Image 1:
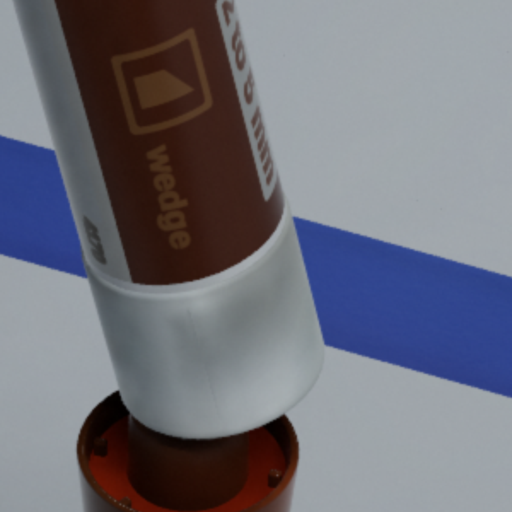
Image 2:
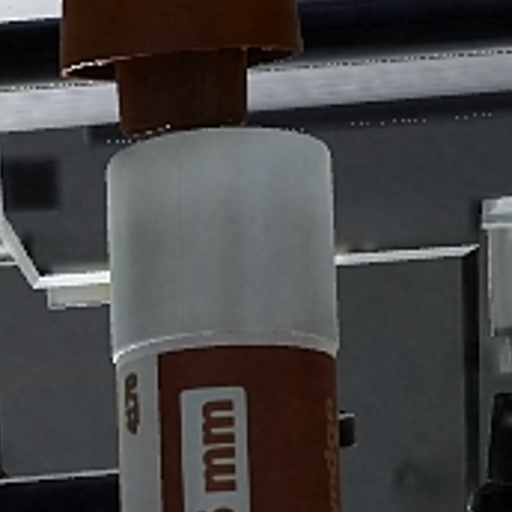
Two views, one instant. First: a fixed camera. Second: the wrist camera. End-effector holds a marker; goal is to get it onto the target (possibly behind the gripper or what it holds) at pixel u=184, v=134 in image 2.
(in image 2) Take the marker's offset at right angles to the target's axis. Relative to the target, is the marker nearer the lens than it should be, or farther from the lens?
Farther
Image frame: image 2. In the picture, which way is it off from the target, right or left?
right
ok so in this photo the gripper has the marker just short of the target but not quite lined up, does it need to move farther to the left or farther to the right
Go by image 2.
farther to the left
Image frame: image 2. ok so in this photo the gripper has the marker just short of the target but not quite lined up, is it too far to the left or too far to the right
too far to the right
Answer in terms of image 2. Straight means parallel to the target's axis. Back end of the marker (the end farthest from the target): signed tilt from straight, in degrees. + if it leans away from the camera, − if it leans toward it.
-13°
